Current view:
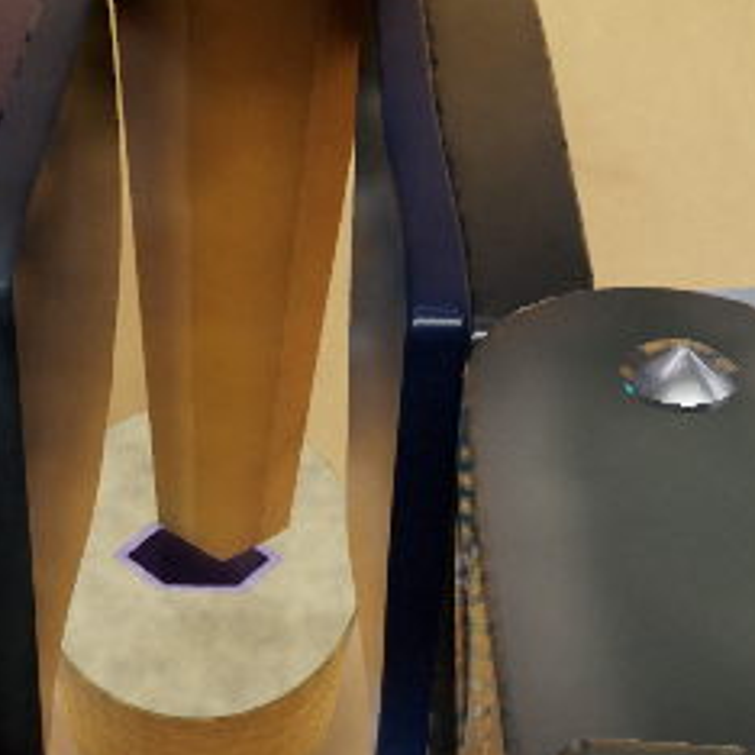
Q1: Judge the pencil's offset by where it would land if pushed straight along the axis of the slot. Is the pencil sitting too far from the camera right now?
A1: No
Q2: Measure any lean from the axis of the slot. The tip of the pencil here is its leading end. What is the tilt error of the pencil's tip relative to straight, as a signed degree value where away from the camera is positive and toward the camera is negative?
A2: +6°
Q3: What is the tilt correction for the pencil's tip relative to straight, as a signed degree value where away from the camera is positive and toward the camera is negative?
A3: -6°
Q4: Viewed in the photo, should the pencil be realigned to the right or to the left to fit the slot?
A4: Left
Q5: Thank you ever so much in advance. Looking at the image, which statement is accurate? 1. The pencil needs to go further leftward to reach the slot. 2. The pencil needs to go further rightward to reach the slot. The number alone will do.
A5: 1
